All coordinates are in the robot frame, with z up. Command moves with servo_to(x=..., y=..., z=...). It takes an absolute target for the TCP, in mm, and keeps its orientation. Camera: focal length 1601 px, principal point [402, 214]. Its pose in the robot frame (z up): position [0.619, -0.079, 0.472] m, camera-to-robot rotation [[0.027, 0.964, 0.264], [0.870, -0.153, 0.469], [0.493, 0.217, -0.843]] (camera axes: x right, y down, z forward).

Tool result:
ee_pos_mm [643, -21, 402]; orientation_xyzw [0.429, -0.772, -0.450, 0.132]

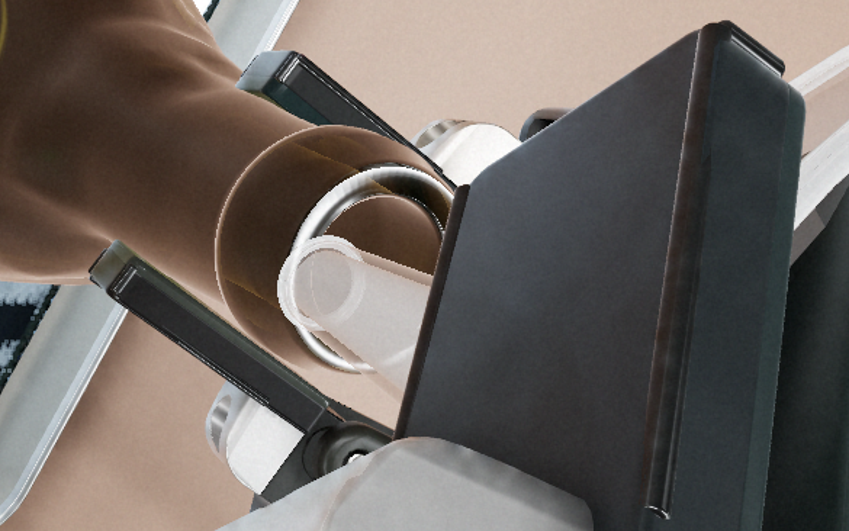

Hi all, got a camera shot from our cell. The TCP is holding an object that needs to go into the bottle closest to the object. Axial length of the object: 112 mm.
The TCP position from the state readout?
[643, -21, 402]

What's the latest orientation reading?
[0.429, -0.772, -0.450, 0.132]
